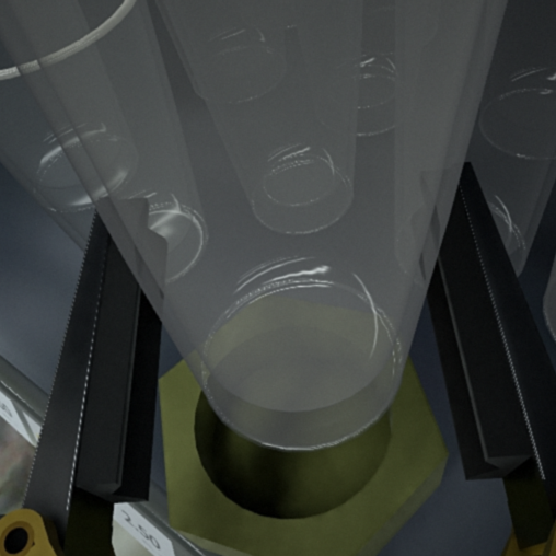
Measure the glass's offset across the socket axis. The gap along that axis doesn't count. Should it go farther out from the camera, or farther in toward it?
Farther in toward the camera, 7 mm.
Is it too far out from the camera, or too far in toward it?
Too far out from the camera, 7 mm.
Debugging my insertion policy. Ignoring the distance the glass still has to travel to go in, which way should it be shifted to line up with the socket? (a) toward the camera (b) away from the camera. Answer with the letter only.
a
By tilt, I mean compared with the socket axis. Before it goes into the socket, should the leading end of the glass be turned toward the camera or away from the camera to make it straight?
away
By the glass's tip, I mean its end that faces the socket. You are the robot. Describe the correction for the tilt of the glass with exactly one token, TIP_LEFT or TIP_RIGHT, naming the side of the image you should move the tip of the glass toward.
TIP_RIGHT
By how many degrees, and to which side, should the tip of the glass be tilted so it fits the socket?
5° to the right
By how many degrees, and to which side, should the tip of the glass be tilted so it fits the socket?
5° to the right
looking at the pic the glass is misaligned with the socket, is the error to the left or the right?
to the right
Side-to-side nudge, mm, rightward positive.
-8 mm
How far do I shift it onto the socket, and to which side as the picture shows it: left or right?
8 mm to the left
